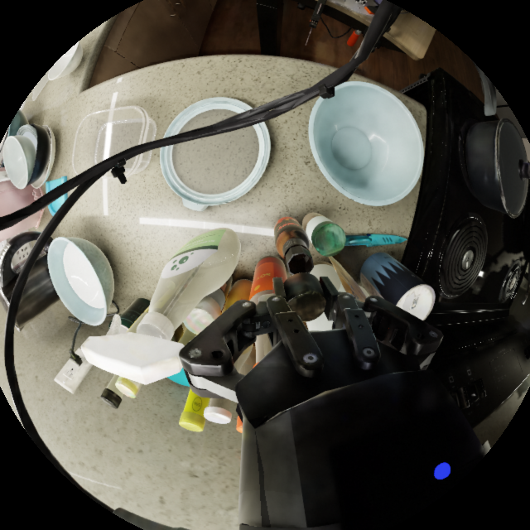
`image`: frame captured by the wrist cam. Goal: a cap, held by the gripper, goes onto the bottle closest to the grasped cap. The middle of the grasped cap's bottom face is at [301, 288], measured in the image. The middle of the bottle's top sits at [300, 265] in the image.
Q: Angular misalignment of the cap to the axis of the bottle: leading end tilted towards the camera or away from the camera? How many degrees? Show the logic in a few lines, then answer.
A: If it were straight, the cap would be seen about 31° from end-on
It's seen about 41° from end-on
Its back end leans 41 - 31 = 10° away from the camera, so its leading end points towards the camera
Answer: Towards, 10 deg
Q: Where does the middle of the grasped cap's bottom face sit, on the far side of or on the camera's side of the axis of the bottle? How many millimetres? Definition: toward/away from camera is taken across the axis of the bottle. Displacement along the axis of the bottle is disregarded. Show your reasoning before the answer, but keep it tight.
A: Leading end at [301, 288], bottle at [300, 265]
Gap along the axis ≈ 35.9 mm
Pushed straight on, it lands at [296, 270]
Its miss has a component of 4.1 px away from the camera
Scale that way ≈ 0.89 px/mm
Offset = 4.1 / 0.89 = 4.6 mm
Answer: Far side, 4.6 mm
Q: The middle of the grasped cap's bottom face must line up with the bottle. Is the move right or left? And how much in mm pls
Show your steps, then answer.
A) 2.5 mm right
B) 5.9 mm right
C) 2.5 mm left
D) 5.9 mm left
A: Leading end at [301, 288], bottle at [300, 265]
Gap along the axis ≈ 35.9 mm
Pushed straight on, it lands at [296, 270]
Its miss has a component of 5.8 px left
Scale that way ≈ 0.98 px/mm
Offset = 5.8 / 0.98 = 5.9 mm
Answer: B
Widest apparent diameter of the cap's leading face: 39 px
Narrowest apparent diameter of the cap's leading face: 30 px
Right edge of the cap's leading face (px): [319, 282]
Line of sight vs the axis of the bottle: 25 deg
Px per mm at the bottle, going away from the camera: 0.9
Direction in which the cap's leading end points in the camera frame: [-0.01, -0.54, 0.84]
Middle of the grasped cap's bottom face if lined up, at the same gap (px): [306, 282]
